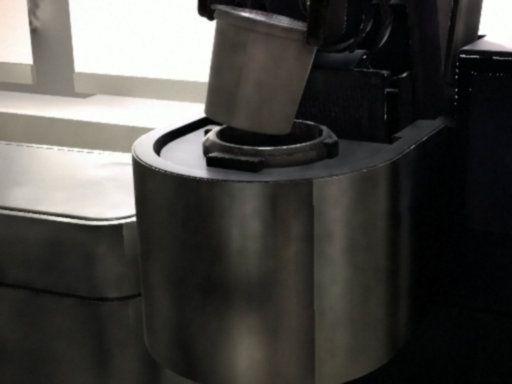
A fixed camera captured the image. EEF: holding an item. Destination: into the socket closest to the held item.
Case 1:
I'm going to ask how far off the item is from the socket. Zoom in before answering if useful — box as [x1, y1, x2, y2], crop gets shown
[120, 0, 380, 260]
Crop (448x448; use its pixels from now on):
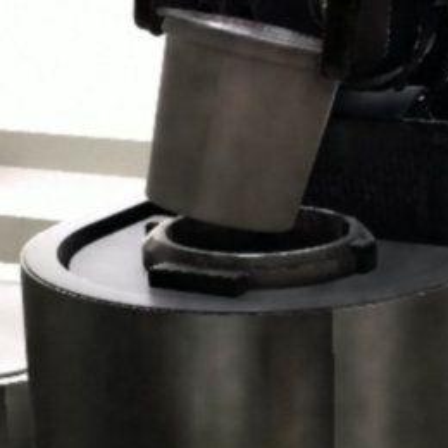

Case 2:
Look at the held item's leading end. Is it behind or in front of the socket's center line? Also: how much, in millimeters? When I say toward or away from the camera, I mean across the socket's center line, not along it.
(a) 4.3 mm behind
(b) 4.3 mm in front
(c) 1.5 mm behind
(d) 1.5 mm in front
b

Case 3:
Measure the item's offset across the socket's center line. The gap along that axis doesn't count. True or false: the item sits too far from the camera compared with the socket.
False

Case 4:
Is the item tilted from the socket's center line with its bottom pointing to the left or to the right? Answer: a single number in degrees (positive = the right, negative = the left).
-14.2

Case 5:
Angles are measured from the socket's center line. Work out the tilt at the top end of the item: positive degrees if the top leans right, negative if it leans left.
+14.2°

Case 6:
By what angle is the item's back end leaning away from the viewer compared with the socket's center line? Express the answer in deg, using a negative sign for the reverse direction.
+3.5

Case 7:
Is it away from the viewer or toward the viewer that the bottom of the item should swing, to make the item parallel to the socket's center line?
Away

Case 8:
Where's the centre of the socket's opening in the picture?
(257, 228)

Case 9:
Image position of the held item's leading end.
(218, 211)

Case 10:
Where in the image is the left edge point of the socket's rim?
(164, 231)

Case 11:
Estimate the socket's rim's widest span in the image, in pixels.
185 px

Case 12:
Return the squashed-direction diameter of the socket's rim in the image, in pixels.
46 px

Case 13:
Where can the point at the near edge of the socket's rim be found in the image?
(259, 253)

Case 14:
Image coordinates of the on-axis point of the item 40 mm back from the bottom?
(254, 50)

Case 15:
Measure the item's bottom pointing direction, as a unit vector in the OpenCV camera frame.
[-0.22, 0.95, 0.24]

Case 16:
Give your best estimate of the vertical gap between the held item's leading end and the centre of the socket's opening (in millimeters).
5.7 mm

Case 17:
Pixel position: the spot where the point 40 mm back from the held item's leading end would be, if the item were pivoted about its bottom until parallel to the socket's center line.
(213, 47)

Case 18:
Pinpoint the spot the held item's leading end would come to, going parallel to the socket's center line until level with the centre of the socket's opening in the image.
(219, 234)

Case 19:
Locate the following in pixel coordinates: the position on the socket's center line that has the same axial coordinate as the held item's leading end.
(257, 206)

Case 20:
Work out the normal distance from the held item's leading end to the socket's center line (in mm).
10.5 mm

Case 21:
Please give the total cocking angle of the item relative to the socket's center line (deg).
14.6 degrees
